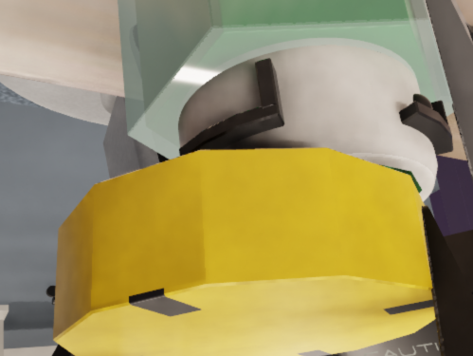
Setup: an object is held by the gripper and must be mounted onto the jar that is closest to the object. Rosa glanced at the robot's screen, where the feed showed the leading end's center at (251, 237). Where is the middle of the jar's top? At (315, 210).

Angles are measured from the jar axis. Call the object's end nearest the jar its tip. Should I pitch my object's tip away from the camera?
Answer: No.
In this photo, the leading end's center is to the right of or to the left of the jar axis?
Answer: Left
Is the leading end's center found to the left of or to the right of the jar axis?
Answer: Left
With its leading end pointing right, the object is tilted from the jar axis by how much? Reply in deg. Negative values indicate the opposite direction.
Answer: 3
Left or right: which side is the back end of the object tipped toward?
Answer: Left
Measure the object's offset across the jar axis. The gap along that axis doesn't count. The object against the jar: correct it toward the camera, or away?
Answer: away
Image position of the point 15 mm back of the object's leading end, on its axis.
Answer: (258, 319)
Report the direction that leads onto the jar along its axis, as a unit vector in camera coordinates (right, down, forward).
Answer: [-0.16, -0.95, 0.27]
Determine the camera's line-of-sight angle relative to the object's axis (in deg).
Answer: 68°
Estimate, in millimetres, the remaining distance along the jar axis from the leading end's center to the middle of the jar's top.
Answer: 3 mm
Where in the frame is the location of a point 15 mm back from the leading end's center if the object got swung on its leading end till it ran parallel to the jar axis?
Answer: (262, 319)
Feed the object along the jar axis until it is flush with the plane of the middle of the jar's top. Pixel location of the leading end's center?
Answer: (249, 219)
